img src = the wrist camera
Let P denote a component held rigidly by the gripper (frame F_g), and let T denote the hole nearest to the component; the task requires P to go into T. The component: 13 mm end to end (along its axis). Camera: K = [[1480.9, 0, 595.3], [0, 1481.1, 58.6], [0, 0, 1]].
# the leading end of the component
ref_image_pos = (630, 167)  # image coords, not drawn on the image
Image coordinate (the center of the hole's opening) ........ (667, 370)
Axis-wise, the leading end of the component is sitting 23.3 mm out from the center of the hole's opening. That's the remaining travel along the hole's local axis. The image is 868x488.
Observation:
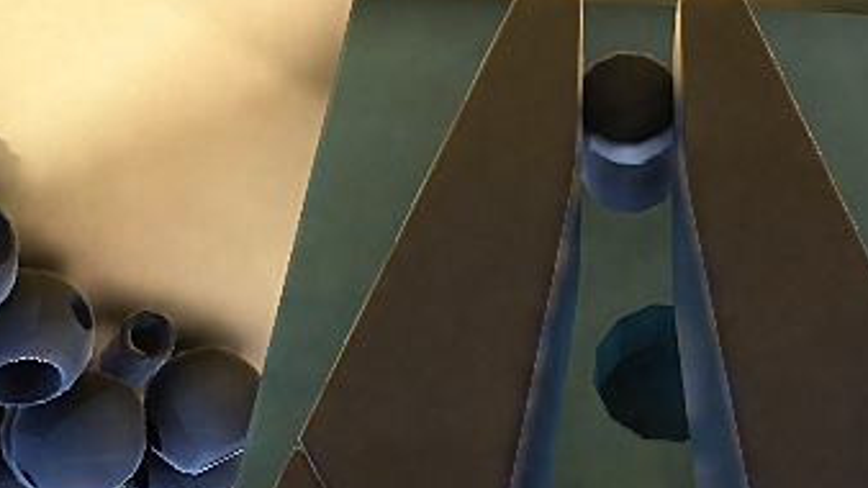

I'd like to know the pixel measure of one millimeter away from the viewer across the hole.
10.7

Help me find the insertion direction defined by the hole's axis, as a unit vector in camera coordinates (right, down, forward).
[0.03, 0.61, 0.79]

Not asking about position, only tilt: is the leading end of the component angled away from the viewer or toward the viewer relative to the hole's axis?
away

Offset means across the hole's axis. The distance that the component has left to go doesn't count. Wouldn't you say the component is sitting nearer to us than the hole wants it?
No

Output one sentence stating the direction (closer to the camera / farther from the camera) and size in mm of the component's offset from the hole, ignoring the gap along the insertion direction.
The component is 5 mm farther from the camera.

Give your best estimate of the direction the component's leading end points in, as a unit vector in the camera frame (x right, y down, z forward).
[0.04, 0.44, 0.90]

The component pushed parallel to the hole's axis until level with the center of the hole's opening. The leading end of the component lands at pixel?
(632, 314)

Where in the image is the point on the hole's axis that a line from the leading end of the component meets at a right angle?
(671, 228)

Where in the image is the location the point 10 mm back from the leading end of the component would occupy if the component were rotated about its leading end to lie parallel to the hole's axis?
(628, 88)

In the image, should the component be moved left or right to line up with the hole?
Right

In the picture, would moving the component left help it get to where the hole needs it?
No

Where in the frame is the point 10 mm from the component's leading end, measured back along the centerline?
(628, 114)

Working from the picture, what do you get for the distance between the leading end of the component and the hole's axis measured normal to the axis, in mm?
6
